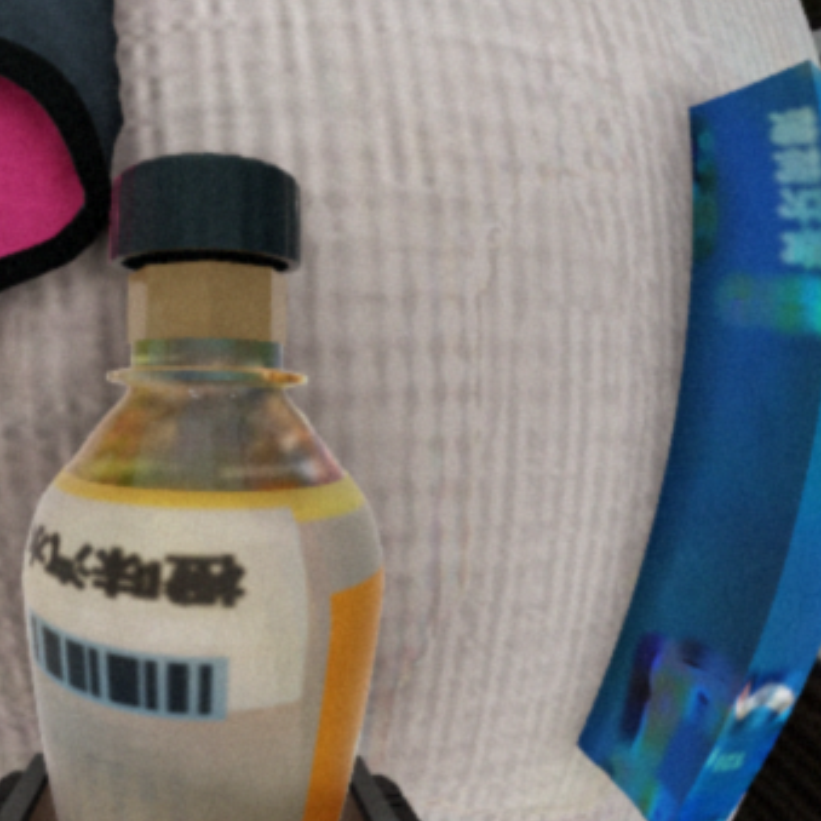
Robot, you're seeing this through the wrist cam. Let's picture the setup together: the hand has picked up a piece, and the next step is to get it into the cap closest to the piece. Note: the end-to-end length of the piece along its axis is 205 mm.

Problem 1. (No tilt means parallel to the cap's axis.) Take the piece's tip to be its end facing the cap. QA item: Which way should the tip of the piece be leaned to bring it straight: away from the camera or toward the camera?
The tip should be leaned 2° toward the camera.
